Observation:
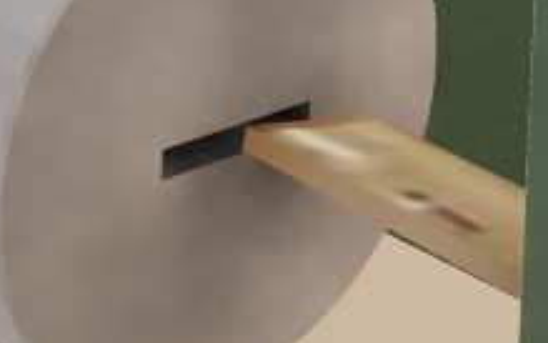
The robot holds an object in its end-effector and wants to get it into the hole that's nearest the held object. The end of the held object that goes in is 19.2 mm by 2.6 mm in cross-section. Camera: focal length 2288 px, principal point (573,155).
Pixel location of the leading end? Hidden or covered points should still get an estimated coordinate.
(306,130)
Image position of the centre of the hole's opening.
(237,139)
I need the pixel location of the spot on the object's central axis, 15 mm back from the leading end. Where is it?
(410,183)
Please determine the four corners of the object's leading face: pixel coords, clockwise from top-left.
(240,122), (373,114), (367,137), (234,146)
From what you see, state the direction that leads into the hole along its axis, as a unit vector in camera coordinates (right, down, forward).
[-0.76, -0.34, 0.55]
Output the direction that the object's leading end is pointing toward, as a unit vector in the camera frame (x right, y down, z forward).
[-0.74, -0.35, 0.57]
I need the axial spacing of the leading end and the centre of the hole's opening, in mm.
5.4
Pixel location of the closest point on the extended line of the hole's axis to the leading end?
(274,157)
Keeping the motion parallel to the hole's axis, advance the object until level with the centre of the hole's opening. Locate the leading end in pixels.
(269,112)
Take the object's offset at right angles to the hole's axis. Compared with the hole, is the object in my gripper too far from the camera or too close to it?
It's too far from the camera.
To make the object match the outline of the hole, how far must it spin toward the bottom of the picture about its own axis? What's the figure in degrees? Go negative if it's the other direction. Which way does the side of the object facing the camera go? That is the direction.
12.5
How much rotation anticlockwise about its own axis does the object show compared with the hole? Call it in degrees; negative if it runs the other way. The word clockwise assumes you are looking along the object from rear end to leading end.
-12.5
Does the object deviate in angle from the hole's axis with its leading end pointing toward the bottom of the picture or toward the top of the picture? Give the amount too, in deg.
0.9° up
